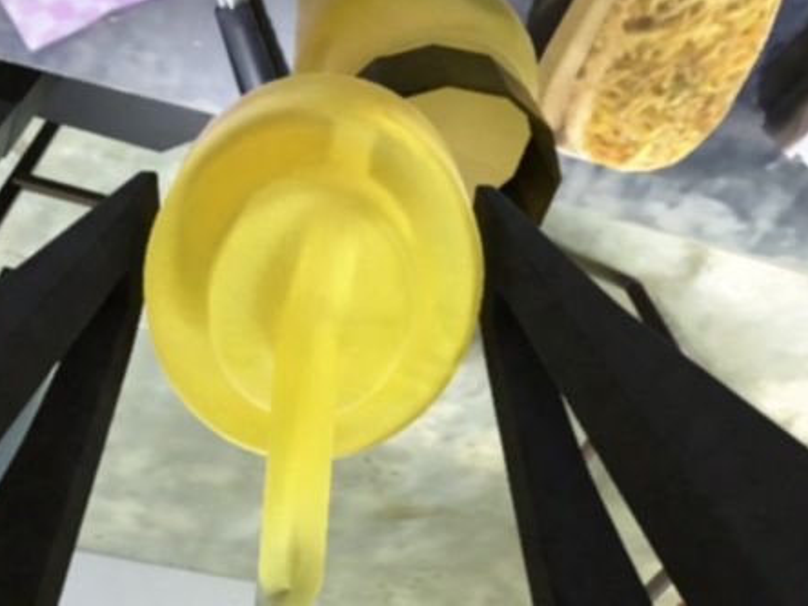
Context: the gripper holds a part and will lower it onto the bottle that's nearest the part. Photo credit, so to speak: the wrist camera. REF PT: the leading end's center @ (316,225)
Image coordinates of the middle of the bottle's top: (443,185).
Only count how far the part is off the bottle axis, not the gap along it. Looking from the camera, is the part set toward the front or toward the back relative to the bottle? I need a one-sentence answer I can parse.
It is set toward the front.
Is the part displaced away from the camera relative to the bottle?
No
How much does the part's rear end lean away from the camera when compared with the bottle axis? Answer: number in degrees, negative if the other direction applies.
-18
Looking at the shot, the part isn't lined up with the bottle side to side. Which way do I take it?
Right
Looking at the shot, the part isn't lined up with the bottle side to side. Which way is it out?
Left
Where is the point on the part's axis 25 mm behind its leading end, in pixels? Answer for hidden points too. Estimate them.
(309,330)
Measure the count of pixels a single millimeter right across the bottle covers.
4.8
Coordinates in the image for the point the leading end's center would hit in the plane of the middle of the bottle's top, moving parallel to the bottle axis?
(315,171)
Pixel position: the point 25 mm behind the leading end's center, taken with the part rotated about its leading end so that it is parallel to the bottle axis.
(319,377)
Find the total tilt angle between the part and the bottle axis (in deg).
18 deg
